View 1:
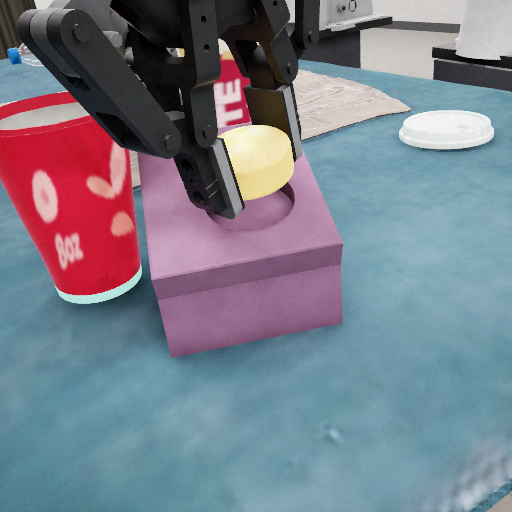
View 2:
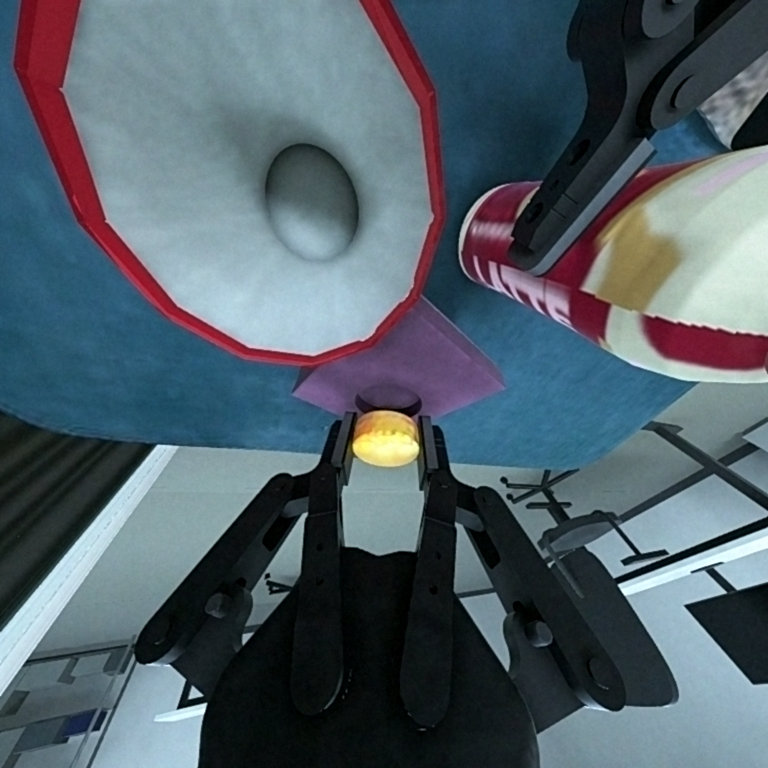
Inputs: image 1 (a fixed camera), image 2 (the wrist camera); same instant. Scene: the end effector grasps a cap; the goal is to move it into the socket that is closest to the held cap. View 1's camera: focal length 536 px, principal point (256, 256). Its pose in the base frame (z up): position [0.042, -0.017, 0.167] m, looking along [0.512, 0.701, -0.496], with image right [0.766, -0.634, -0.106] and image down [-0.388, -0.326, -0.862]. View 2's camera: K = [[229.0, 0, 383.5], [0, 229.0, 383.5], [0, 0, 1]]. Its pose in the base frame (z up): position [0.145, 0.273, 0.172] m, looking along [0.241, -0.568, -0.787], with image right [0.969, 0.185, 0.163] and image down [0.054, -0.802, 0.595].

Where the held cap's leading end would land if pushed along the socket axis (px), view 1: (254, 201)
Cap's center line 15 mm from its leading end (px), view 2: (384, 449)
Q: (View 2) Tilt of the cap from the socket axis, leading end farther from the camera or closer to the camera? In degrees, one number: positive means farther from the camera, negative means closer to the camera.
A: 10.3
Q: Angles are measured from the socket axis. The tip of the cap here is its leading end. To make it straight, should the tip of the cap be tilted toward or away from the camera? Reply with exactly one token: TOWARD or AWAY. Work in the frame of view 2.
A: TOWARD
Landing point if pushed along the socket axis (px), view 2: (387, 407)
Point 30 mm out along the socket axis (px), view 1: (245, 149)
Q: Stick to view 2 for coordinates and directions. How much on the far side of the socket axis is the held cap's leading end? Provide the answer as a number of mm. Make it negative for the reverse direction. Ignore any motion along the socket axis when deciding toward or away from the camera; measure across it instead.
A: 3.2
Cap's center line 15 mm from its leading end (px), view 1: (246, 149)
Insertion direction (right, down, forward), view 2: [0.07, -0.79, 0.61]
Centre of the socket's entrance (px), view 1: (249, 198)
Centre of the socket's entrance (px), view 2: (388, 404)
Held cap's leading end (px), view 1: (252, 177)
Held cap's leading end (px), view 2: (386, 428)
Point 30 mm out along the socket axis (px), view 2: (385, 448)
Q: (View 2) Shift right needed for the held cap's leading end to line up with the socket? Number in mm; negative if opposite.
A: 0.2
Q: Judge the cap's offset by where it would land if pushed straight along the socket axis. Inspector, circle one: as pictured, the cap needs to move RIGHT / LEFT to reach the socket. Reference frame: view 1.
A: Left
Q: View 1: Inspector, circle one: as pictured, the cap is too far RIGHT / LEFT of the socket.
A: Right
